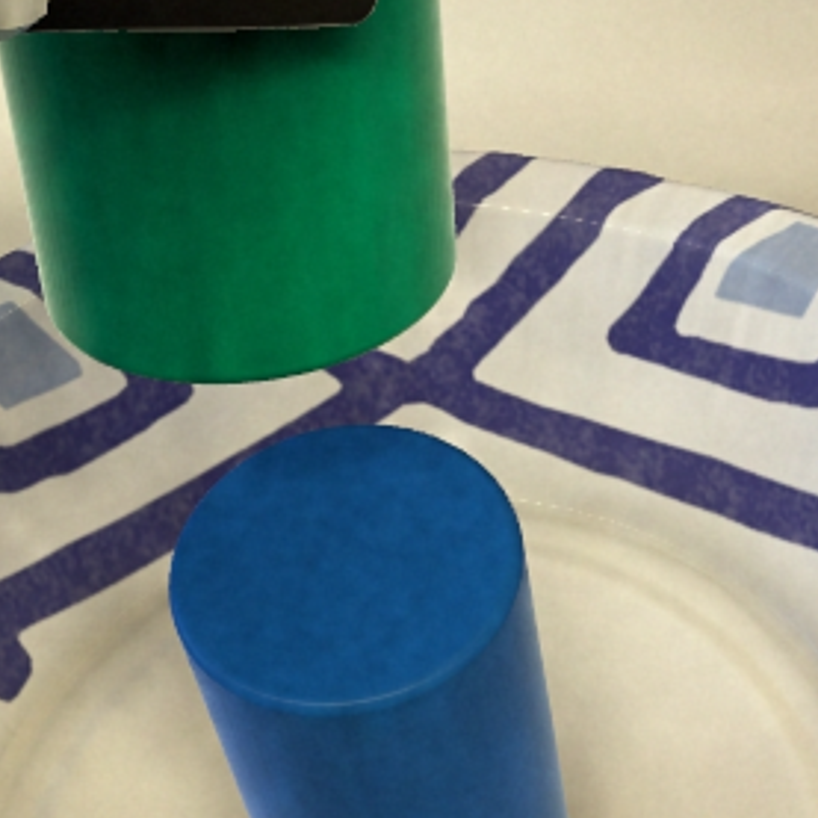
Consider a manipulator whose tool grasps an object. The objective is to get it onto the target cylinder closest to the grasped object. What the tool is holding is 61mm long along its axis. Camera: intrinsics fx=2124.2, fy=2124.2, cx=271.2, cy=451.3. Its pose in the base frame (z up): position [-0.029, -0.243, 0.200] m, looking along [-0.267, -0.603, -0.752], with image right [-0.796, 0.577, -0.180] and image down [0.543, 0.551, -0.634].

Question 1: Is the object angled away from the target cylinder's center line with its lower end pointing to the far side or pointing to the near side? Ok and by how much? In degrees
15° to the near side
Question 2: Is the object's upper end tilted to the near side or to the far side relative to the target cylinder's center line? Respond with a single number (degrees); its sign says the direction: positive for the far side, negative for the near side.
15
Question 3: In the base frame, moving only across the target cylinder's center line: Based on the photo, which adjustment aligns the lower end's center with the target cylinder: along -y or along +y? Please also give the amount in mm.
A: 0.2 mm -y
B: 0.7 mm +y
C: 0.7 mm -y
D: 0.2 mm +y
C
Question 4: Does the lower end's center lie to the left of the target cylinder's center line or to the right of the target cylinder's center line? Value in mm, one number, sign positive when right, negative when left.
-1.3
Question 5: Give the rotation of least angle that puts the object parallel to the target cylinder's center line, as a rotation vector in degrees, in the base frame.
[-10, 12, 0]
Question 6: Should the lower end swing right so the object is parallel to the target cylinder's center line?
Yes
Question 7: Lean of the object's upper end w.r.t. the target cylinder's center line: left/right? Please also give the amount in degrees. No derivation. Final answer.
7° right
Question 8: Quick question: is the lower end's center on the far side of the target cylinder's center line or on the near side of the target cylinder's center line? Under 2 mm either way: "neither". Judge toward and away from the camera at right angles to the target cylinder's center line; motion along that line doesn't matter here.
neither
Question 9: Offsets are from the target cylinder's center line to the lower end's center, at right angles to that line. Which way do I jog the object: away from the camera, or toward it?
away
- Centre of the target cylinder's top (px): [341, 555]
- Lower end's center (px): [251, 279]
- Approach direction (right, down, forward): [0.18, 0.63, 0.75]
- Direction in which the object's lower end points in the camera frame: [0.11, 0.82, 0.56]
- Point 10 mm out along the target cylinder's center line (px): [321, 478]
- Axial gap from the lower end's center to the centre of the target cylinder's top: 34.0 mm
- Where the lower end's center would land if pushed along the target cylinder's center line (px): [330, 572]
